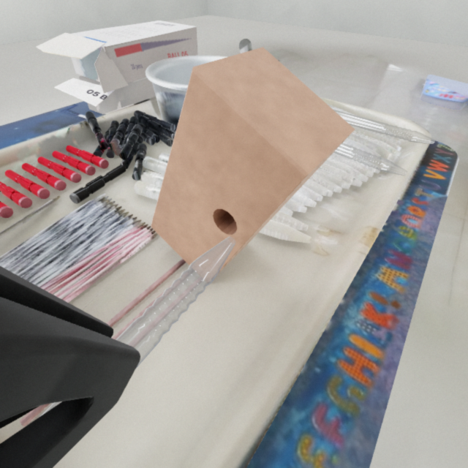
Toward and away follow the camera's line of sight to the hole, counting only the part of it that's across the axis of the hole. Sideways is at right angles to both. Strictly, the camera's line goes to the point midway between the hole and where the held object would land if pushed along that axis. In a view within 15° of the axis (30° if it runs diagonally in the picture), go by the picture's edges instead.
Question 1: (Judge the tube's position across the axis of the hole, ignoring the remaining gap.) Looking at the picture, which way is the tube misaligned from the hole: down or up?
Down
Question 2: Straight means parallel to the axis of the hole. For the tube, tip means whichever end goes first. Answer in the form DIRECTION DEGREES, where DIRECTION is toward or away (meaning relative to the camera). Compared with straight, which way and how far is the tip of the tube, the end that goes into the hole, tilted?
toward 4.1
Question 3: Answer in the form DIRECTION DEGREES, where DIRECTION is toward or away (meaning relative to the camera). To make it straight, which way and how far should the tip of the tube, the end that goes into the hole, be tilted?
away 4.1
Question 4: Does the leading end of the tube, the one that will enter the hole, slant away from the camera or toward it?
toward
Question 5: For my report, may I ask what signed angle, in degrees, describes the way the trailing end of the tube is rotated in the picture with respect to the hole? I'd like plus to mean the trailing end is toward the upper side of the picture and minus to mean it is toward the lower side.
-3.6°
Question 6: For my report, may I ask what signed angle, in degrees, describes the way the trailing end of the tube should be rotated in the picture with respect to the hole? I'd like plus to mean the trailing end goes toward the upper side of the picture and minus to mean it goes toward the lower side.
+3.6°
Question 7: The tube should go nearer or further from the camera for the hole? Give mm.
Further, 2.3 mm.
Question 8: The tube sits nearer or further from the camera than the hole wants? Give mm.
Nearer, 2.3 mm.
